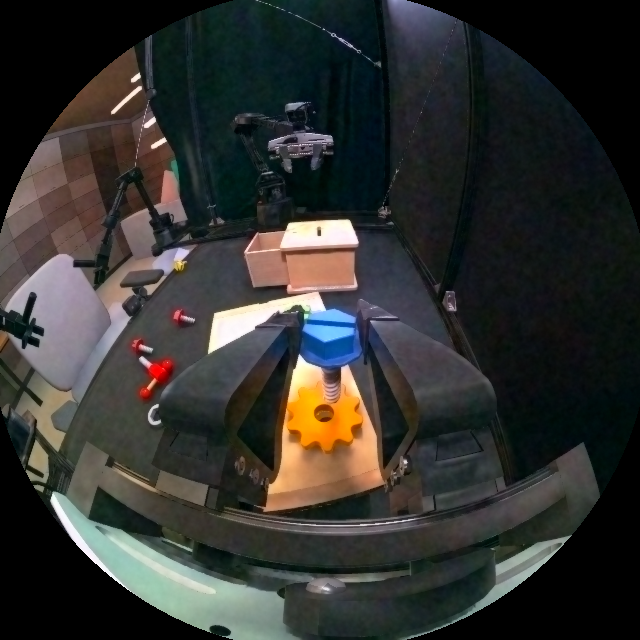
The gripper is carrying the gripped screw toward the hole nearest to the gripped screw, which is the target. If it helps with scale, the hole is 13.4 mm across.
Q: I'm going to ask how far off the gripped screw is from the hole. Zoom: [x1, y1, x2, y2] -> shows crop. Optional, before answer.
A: [280, 330, 400, 450]
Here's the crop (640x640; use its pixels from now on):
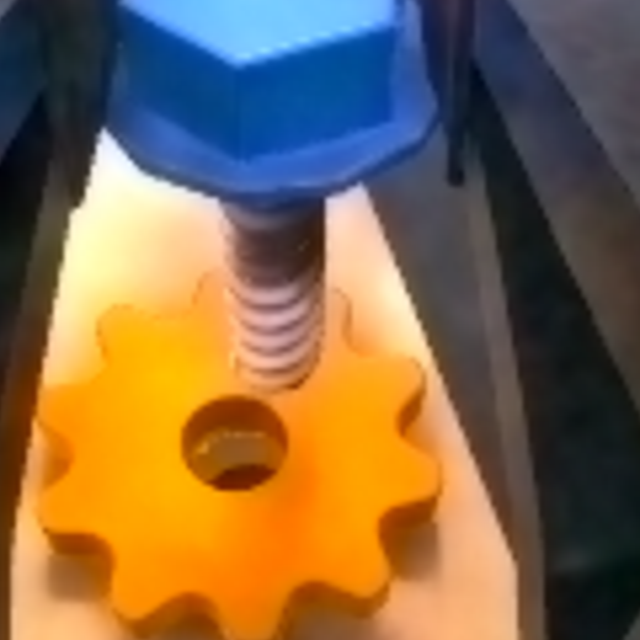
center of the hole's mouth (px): (234, 443)
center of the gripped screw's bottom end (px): (277, 356)
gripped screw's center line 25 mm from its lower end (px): (273, 221)
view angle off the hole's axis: 24 degrees
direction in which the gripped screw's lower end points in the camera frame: [0.05, 0.82, 0.57]
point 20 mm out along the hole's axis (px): (226, 373)
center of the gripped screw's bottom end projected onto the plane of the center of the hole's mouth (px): (278, 395)

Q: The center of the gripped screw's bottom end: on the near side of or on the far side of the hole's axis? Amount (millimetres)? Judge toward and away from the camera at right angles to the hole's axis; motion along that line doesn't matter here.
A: 6 mm to the far side

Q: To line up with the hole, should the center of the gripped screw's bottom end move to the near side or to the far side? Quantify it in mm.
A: 6 mm to the near side

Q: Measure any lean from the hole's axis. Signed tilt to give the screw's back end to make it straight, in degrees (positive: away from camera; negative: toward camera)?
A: -8°
